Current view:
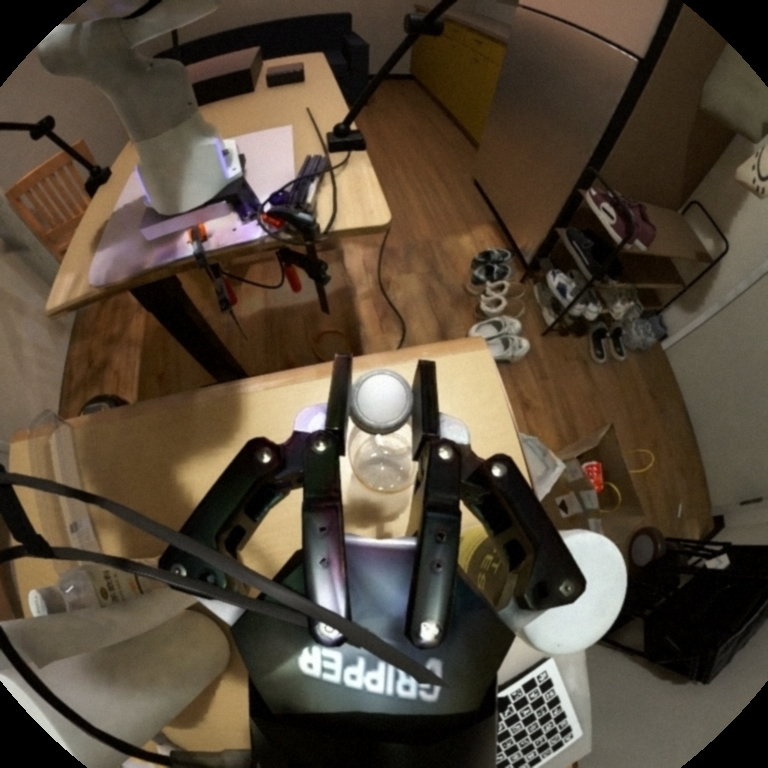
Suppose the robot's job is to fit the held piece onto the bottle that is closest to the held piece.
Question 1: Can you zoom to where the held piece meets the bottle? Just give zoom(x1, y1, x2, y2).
zoom(340, 340, 460, 460)
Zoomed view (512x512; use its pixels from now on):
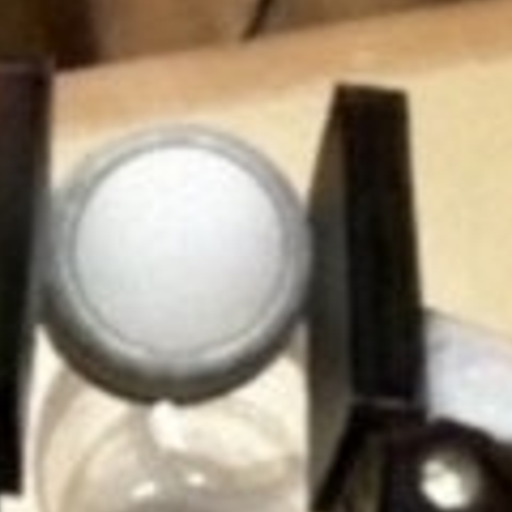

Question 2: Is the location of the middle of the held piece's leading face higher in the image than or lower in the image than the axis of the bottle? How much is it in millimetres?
1.6 mm higher

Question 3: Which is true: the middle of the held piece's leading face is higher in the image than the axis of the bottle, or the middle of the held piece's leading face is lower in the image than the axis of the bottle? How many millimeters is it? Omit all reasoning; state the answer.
1.6 mm higher

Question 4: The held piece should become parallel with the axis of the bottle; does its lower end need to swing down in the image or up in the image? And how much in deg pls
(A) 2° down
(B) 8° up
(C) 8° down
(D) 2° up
C

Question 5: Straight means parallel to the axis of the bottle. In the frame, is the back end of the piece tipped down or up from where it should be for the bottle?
down
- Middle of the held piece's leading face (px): (172, 268)
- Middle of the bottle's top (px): (239, 392)
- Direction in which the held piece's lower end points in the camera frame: [-0.07, 0.21, 0.97]
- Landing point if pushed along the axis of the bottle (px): (158, 380)
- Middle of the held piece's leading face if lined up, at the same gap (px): (280, 284)
